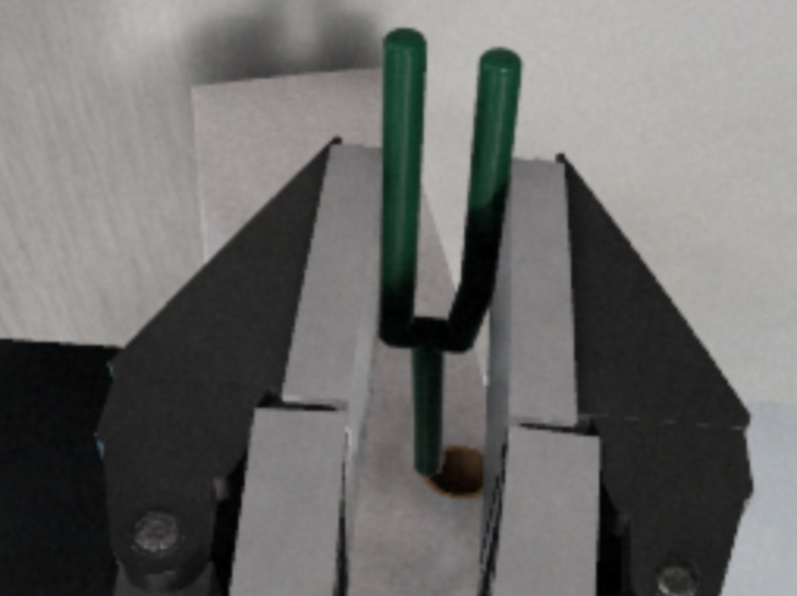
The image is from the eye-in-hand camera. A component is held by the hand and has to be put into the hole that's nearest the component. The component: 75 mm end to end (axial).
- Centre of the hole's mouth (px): [458, 471]
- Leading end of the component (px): [427, 467]
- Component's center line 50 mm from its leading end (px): [444, 221]
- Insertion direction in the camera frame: [0.02, 0.60, 0.80]
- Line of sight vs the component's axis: 35 degrees
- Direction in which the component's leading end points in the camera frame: [0.03, 0.61, 0.80]
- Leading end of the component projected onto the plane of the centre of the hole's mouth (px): [426, 483]
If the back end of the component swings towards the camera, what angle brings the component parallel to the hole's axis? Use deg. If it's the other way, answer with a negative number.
0
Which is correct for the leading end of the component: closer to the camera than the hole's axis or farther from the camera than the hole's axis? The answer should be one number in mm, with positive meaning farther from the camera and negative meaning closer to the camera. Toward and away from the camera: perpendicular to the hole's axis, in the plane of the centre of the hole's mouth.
-2.8
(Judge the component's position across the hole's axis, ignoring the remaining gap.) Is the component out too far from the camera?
No
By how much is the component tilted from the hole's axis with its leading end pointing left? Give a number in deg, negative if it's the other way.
-1
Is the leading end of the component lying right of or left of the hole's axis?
Left
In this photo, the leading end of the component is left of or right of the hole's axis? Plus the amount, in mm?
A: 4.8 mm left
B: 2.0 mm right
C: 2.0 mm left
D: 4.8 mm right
A
